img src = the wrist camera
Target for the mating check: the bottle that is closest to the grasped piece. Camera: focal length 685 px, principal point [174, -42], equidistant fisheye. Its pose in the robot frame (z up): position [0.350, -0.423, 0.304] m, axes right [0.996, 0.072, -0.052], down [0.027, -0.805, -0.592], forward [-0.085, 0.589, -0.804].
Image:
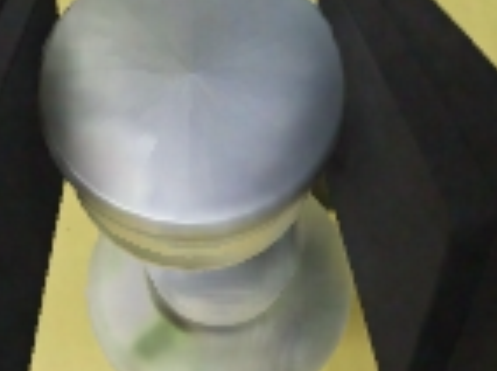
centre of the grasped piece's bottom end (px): [193, 153]
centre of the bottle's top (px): [221, 231]
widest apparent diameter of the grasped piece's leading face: 242 px
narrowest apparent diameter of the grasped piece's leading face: 225 px
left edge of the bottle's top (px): [136, 232]
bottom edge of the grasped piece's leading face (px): [194, 273]
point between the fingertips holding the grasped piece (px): [189, 49]
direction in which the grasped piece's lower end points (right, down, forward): [0.03, 0.58, 0.82]
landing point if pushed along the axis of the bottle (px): [198, 220]
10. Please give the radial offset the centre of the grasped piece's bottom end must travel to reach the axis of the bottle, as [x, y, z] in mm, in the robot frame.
[3.7, -1.6, 0.0]
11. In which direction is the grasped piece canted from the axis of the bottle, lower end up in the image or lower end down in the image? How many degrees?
1° up
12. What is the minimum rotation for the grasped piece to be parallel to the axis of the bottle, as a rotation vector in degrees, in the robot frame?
[-1, -1, 0]
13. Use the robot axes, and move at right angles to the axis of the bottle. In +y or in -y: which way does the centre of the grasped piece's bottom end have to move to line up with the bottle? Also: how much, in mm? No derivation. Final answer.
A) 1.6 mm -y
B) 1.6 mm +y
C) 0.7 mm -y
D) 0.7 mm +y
A
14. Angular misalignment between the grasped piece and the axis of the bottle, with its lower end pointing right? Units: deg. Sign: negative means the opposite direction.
-1
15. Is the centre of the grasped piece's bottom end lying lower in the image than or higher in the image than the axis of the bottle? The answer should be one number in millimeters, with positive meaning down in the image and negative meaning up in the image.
-1.9
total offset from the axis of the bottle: 4.1 mm
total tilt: 2°
